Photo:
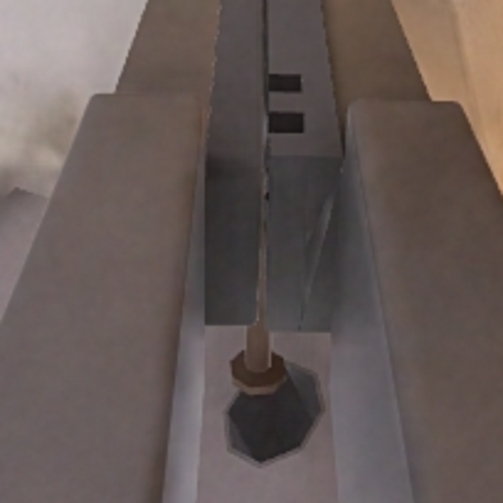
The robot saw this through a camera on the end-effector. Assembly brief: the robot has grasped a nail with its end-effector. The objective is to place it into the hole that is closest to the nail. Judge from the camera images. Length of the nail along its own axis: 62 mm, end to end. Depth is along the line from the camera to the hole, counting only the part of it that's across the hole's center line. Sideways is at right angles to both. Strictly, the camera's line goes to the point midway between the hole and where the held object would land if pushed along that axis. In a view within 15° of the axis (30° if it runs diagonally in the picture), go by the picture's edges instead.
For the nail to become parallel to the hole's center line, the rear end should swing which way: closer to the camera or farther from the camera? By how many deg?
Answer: closer, 2°
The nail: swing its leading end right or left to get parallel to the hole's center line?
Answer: right
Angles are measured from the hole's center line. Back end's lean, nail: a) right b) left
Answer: a
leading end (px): [257, 374]
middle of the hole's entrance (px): [273, 411]
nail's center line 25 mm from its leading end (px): [263, 168]
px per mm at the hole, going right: 9.1
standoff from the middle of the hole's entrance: 6.1 mm
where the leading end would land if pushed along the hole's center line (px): [276, 409]
